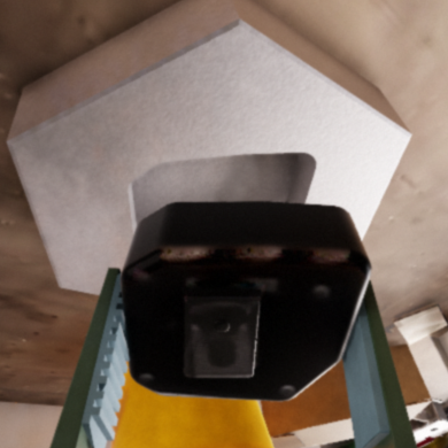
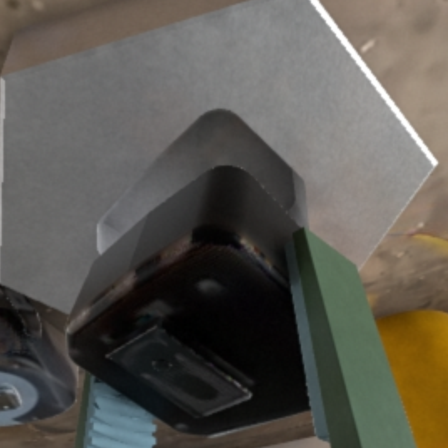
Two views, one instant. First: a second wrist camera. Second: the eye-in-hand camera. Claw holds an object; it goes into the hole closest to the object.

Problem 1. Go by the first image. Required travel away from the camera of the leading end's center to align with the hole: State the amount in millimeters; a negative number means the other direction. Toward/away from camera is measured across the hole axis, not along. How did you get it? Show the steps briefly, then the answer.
The first image: leading end at [238, 276], hole at [220, 218]
The second image: leading end at [216, 288], hole at [208, 226]
Let g be the gap along the axis, d the offset away from the first image's camera, and s the offset to the right in the first image
s ≈ 2.6 mm
In the first image it looks 22.4 mm out along the axis: 0.75 g + 0.67 d - 0.01 s = 22.4
In the second image it looks -1.9 mm across the axis (right is positive): 0.7 d + 0.71 s = -1.9
Solving: g = 34.7 mm, d = -5.4 mm
So: 5.4
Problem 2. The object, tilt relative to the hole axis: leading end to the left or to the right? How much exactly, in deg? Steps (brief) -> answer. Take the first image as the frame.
Leading end at [238, 276]
30 mm back along its center line: [238, 341]
If it were straight, that would be at [252, 352]
The difference has a component of 12.5 px to the left
At about 3.13 px/mm, that's 12.5 / 3.13 = 4.0 mm
Its rear end leans asin(4.0 / 30) = 8° that way, so its leading end points to the right
So: 8 degrees right
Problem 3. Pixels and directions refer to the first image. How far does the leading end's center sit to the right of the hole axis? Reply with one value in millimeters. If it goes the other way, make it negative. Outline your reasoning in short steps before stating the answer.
Leading end at [238, 276], hole at [220, 218]
Gap along the axis ≈ 34.9 mm
Pushed straight in, it lands at [225, 209]
Its miss has a component of 6.0 px to the right
Scale that way ≈ 2.32 px/mm
Offset = 6.0 / 2.32 = 2.6 mm
So: 2.6
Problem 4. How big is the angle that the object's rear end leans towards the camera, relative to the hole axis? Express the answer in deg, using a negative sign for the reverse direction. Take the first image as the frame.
15
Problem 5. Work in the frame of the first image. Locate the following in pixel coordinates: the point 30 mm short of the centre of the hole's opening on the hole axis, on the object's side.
[230, 275]
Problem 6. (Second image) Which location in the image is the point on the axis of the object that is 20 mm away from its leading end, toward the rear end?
[207, 339]
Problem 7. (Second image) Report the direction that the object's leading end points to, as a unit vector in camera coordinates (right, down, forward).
[0.16, -0.67, 0.73]
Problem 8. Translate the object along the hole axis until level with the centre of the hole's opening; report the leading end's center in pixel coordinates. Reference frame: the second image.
[201, 216]
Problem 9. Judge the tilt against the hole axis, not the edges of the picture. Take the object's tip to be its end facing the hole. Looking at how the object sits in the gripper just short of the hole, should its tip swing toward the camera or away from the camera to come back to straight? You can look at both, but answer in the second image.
Its tip should swing 5° toward the camera.
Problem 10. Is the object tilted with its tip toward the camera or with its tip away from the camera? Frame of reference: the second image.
It's tilted 5° with its tip away from the camera.
